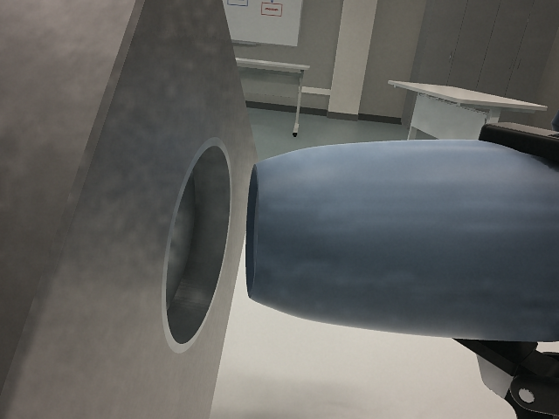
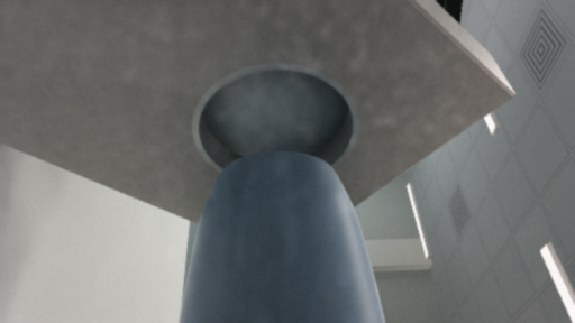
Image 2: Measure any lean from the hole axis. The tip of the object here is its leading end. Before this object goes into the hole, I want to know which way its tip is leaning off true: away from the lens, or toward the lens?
Toward the lens
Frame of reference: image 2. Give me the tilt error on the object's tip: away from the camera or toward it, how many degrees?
Toward the camera, 15.3°
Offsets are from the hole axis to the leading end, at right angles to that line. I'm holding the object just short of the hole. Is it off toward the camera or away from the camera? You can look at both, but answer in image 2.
It's off away from the camera.
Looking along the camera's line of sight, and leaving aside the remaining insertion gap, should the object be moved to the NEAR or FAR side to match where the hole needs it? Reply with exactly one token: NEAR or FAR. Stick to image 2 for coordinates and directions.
NEAR
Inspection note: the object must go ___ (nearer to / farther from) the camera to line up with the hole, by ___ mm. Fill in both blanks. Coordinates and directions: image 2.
Nearer to, 14.2 mm
